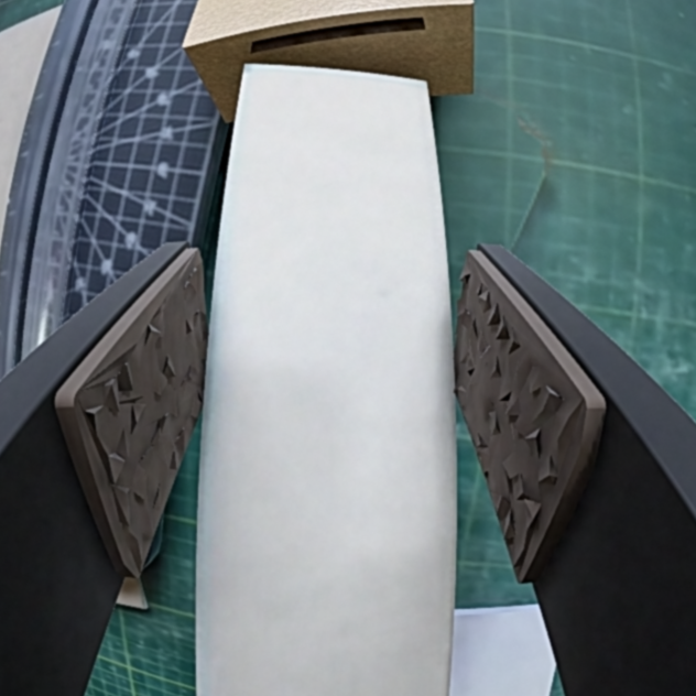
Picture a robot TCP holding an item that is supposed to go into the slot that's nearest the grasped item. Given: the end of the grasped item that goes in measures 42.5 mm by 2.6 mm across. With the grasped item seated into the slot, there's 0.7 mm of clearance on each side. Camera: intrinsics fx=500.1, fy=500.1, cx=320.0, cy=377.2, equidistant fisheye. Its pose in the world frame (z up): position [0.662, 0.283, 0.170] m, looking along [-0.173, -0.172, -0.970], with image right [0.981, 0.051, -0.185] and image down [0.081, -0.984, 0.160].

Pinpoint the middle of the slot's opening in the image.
[334, 32]
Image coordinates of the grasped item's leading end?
[335, 71]
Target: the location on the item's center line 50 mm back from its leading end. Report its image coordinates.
[334, 249]
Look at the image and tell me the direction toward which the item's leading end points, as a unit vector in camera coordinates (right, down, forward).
[0.02, -0.96, 0.27]
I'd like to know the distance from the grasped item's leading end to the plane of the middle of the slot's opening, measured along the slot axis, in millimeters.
11 mm
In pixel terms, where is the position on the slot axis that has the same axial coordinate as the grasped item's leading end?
[333, 58]
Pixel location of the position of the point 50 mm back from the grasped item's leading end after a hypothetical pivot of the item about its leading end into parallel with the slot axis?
[333, 249]
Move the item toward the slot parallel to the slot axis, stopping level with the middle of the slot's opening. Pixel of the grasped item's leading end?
[336, 44]
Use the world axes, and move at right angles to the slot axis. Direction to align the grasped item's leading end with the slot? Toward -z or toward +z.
+z
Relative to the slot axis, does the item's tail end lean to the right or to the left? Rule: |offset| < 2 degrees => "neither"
neither
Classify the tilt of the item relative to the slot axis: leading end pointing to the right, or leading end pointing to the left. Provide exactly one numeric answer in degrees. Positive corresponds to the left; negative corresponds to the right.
0.3
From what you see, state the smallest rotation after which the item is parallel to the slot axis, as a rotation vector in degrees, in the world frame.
[0, 0, 0]
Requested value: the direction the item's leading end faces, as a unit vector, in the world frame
[-0.10, 0.90, -0.42]
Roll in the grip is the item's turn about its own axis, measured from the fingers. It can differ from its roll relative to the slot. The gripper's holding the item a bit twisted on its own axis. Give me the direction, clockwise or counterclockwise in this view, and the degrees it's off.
Clockwise, 6.0°
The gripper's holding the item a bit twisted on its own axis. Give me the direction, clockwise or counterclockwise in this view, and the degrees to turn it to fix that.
Counterclockwise, 6.0°
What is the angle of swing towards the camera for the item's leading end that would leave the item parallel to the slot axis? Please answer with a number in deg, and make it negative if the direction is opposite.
0.1
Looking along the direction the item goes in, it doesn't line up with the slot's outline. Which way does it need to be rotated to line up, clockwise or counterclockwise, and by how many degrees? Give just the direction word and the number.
counterclockwise 17.2
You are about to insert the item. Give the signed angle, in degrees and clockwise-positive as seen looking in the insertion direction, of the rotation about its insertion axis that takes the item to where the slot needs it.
-17.2°
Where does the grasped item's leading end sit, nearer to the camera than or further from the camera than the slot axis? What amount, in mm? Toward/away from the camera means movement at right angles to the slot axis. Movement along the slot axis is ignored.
further, 4 mm
